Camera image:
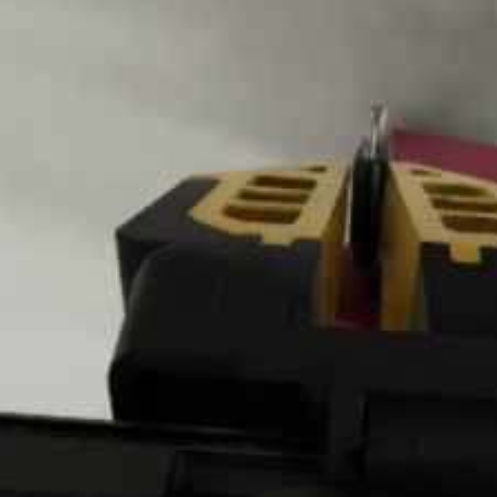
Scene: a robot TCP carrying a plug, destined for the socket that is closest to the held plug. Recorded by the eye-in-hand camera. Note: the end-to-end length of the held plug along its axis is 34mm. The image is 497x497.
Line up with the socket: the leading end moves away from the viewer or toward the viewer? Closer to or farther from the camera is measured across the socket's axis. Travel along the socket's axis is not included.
Toward
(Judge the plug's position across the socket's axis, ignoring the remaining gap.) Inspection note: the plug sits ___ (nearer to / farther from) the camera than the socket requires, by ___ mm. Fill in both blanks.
Farther from, 3.5 mm
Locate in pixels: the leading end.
x=363, y=262
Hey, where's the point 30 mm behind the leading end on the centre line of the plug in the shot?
x=374, y=135
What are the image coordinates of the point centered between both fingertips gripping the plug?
x=368, y=195
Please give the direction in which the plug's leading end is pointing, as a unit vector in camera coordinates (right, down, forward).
[-0.05, 0.82, 0.57]
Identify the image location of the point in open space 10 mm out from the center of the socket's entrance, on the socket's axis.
x=383, y=240
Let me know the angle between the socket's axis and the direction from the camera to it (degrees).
51.9°
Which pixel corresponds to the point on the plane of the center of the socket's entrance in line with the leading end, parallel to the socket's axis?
x=363, y=268
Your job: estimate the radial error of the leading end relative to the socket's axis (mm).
4.9 mm
